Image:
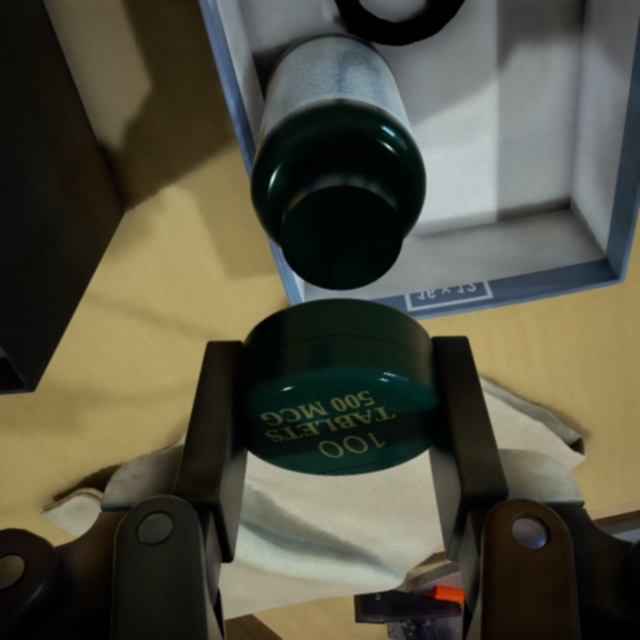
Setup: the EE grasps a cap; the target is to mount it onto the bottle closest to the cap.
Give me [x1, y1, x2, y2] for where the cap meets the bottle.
[70, 120, 430, 480]
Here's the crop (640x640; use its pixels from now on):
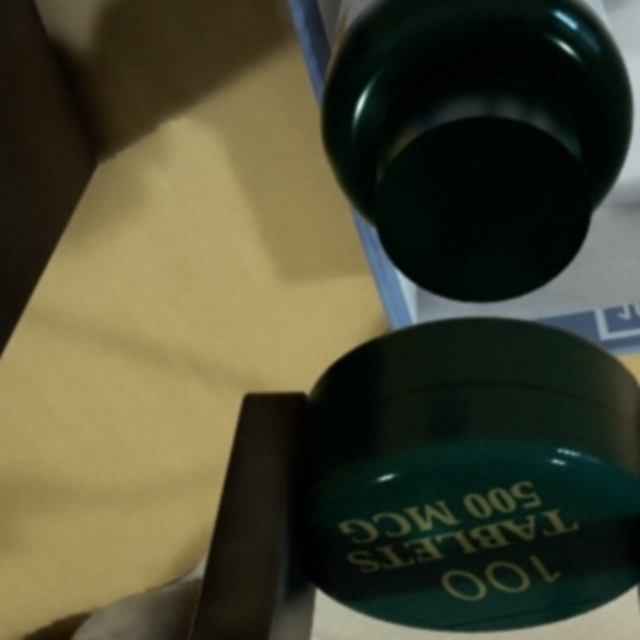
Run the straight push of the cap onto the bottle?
Not yet. Tilt the cap's tail end 12 degrees to the near side, pivoting on its leading end. Shift the cap 2.7 mm right and 3.9 mm to the near side. Then slide it straight on.
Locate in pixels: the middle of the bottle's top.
[483, 215]
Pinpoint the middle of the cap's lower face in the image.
[474, 423]
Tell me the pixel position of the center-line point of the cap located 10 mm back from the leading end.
[477, 497]
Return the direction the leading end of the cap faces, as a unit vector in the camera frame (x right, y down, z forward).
[-0.01, -0.78, 0.62]
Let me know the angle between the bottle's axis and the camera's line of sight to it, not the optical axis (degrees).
32
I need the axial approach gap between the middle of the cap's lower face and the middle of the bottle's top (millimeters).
39.0
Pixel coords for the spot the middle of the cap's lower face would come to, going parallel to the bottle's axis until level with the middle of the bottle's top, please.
[466, 239]
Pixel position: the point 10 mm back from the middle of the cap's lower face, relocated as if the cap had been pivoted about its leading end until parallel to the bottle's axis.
[477, 485]
